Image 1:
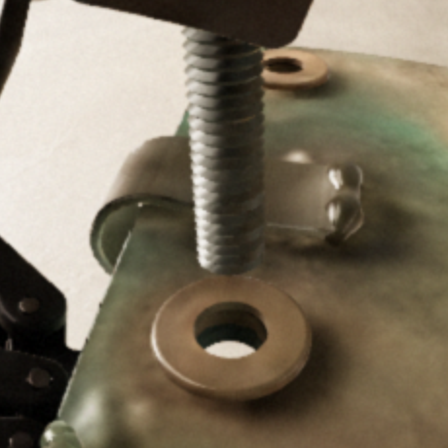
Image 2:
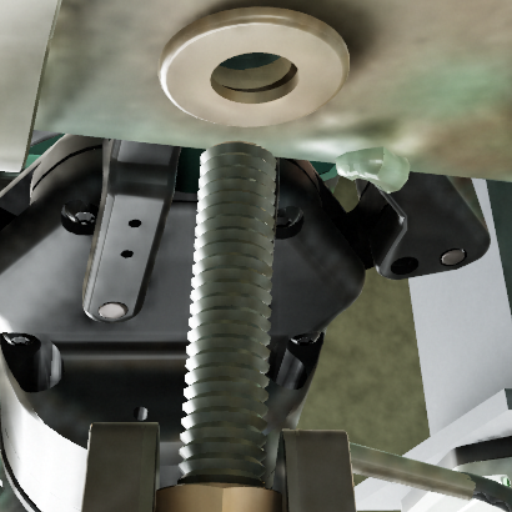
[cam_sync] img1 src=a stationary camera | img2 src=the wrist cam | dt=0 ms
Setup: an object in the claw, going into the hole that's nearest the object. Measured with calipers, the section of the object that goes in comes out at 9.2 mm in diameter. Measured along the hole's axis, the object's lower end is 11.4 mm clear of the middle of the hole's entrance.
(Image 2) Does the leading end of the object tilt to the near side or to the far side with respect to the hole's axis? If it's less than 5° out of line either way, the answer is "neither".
neither
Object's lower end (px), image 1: (231, 259)
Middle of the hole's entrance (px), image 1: (230, 328)
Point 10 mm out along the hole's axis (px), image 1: (230, 280)
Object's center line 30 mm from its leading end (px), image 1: (223, 49)
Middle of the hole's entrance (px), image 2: (255, 78)
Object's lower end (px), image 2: (238, 156)
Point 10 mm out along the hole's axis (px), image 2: (259, 147)
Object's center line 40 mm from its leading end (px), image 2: (220, 497)
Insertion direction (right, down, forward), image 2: [-0.08, -0.88, 0.47]
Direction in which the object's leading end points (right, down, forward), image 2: [0.02, -0.89, 0.46]
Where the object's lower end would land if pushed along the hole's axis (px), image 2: (234, 77)
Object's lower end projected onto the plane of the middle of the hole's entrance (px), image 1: (231, 315)
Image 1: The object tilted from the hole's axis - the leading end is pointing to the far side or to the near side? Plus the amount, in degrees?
Near side, 5°
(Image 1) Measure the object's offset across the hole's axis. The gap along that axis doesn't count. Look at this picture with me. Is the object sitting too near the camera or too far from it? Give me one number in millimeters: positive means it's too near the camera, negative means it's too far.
-2.6 mm
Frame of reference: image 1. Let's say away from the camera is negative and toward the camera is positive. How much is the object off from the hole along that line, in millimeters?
-2.6 mm
